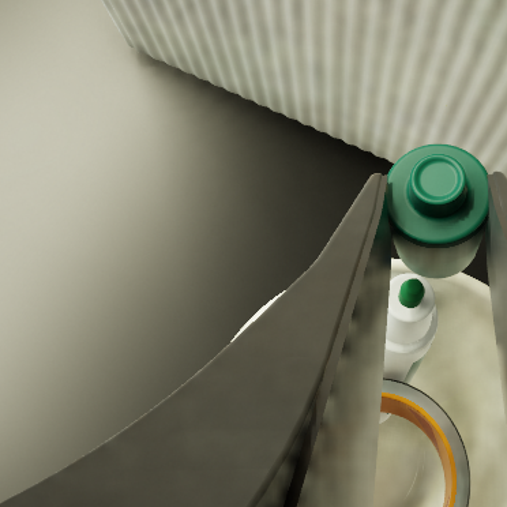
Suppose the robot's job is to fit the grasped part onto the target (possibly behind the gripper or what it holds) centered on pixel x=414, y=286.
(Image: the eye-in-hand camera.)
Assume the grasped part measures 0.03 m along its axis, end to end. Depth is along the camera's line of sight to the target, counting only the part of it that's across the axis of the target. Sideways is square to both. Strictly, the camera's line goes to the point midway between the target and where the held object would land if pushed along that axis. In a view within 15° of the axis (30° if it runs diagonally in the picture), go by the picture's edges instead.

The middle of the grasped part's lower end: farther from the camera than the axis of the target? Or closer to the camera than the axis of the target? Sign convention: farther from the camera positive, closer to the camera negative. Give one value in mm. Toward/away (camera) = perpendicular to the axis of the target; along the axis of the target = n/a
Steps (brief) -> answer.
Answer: Leading end at [437, 239], target at [414, 286]
Gap along the axis ≈ 7.1 mm
Pushed straight on, it lands at [431, 249]
Its miss has a component of 40.4 px farther from the camera
Scale that way ≈ 4.61 px/mm
Offset = 40.4 / 4.61 = 8.8 mm
Answer: 8.8
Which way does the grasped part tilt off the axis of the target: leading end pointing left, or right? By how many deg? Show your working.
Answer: Leading end at [437, 239]
20 mm back along its center line: [436, 199]
If it were straight, that would be at [456, 206]
The difference has a component of 21.0 px left
At about 5.63 px/mm, that's 21.0 / 5.63 = 3.7 mm
Its top leans asin(3.7 / 20) = 11° that way, so its leading end points right
Answer: 11° right
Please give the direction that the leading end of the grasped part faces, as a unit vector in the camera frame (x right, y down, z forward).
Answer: [0.00, 0.42, 0.91]
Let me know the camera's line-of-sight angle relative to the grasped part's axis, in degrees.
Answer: 21
